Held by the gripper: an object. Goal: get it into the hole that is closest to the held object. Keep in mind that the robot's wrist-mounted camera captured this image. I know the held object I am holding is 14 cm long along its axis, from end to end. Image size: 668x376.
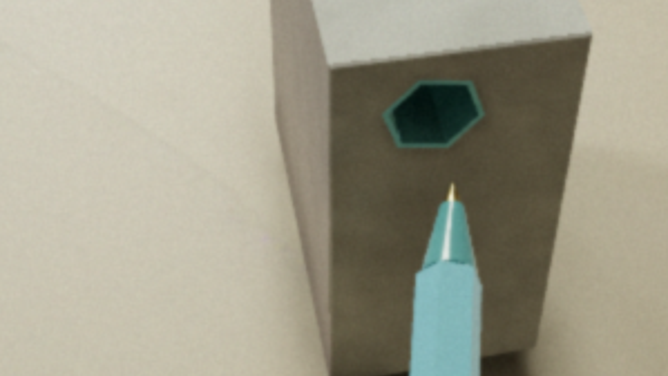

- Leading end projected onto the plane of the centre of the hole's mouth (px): [423, 91]
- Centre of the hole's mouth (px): [434, 114]
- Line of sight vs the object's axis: 53°
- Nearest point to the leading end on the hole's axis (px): [463, 206]
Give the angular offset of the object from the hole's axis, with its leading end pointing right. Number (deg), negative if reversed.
16
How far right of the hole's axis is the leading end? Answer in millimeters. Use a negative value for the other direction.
0
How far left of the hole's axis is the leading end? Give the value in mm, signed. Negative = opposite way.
0
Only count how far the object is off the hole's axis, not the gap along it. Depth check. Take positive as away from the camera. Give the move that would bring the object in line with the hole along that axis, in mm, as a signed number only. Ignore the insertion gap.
+5
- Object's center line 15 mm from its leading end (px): [448, 286]
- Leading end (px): [452, 184]
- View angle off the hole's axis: 48°
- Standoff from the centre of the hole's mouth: 17 mm
